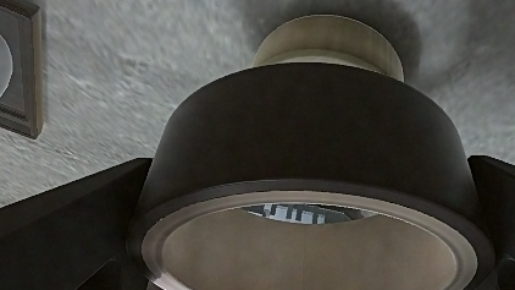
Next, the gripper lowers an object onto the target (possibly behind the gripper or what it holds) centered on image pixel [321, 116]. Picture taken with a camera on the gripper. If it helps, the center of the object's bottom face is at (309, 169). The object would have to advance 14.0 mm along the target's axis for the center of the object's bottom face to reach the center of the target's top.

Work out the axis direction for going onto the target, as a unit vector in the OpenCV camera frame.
[0.15, -0.68, 0.72]
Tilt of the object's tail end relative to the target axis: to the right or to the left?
Right
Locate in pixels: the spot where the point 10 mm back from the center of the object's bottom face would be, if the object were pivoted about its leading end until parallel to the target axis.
(300, 224)
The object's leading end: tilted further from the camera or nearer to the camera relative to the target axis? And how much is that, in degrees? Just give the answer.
1° nearer
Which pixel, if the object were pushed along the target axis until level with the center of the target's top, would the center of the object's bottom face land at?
(318, 109)
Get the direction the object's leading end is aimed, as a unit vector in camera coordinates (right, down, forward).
[0.05, -0.71, 0.71]
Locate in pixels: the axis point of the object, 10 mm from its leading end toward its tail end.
(307, 226)
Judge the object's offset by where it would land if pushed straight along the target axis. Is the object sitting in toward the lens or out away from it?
in
